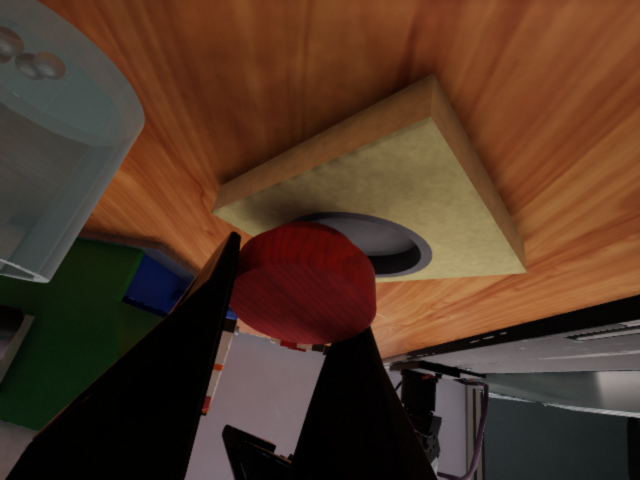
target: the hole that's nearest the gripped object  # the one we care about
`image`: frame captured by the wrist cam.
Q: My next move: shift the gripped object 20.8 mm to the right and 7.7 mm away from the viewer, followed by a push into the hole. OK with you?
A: Not yet. Swing the gripped object's back end 4° to the left and 20° away from the viewer, pivoting on its leading end. Then make that move, and slide it straight in.
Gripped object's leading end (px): (308, 258)
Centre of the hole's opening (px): (354, 251)
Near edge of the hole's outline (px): (365, 221)
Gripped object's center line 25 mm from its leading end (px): (300, 304)
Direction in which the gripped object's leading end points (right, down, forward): [0.10, -0.71, 0.70]
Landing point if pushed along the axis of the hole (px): (313, 236)
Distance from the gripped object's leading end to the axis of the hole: 22.2 mm
